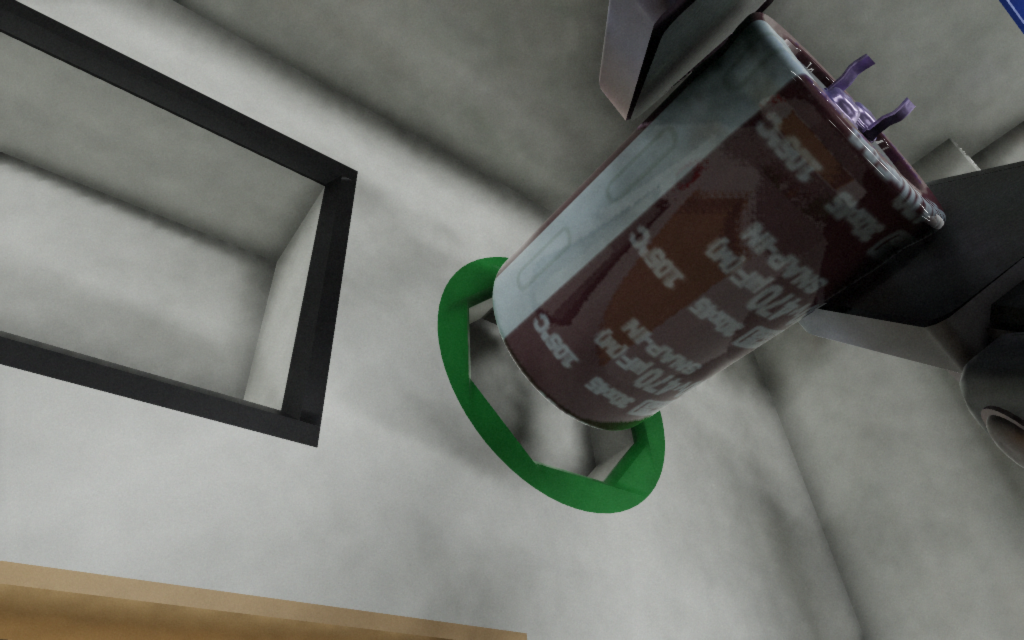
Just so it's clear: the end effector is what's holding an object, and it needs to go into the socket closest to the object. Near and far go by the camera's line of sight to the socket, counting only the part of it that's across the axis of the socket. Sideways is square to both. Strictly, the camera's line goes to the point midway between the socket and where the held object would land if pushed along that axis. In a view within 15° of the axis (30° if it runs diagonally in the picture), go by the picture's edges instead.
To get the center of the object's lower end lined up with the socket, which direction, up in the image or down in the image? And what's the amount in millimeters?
Down, 2.6 mm

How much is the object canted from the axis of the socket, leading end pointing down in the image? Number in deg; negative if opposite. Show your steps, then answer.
Leading end at (570, 342)
50 mm back along its center line: (887, 84)
If it were straight, that would be at (887, 84)
The difference has a component of 0.2 px up in the image
At about 9.75 px/mm, that's 0.2 / 9.75 = 0.0 mm
Its rear end leans asin(0.0 / 50) = 0° that way
Answer: 0

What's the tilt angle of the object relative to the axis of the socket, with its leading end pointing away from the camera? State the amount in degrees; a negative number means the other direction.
-1
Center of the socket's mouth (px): (560, 372)
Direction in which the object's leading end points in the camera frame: [-0.60, 0.55, 0.57]
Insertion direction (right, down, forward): [-0.60, 0.55, 0.59]
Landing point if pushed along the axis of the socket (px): (549, 359)
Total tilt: 1°
